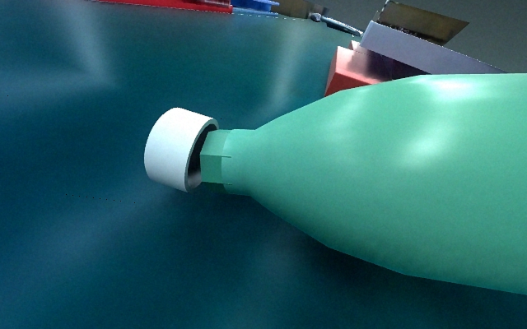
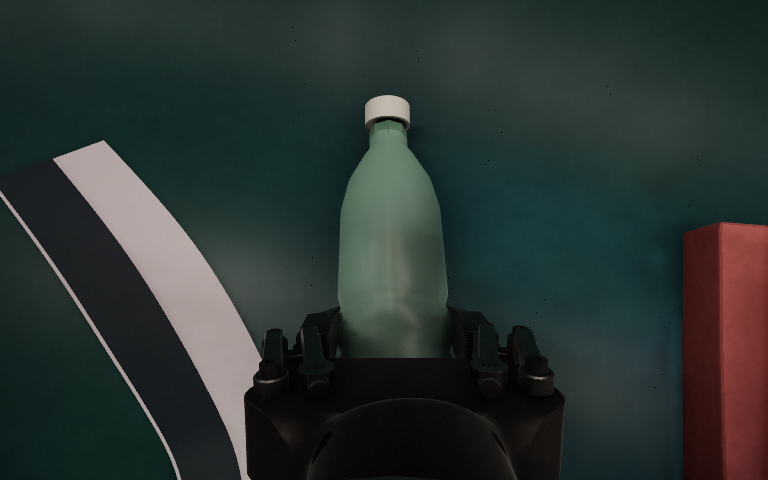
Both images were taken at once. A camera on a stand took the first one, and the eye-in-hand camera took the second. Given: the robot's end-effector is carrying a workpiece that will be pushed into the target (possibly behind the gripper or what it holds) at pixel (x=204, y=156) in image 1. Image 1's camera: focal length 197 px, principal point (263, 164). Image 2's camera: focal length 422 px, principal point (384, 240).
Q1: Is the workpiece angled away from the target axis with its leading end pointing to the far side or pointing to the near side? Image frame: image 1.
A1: far side

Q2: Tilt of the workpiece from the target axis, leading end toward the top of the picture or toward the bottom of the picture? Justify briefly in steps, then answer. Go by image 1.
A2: Leading end at (215, 160)
50 mm back along its center line: (349, 170)
If it were straight, that would be at (336, 198)
The difference has a component of 29.0 px toward the top of the picture
At about 2.7 px/mm, that's 29.0 / 2.7 = 10.7 mm
Its tail end leans asin(10.7 / 50) = 12° that way, so its leading end points toward the bottom of the picture
Answer: down

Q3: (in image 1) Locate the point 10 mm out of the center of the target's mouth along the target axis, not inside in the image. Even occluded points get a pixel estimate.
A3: (228, 163)

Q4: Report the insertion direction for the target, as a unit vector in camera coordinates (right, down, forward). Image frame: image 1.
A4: [-0.95, -0.30, 0.02]

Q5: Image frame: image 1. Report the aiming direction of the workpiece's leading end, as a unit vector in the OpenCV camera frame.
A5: [-0.98, -0.08, 0.20]

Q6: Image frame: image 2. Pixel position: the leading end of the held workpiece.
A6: (388, 133)

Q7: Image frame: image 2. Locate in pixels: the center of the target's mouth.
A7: (387, 126)

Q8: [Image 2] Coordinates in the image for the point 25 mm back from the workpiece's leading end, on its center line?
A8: (388, 162)

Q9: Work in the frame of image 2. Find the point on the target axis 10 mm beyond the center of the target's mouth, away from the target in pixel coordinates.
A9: (387, 140)

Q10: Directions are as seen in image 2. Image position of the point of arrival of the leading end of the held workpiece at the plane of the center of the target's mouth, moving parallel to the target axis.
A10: (387, 126)

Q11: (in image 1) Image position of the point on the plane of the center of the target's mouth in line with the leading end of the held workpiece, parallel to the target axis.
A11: (204, 156)

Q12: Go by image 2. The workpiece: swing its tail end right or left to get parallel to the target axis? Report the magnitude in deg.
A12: 1° left

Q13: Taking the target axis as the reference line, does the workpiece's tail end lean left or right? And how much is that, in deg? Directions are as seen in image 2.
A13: 1° right
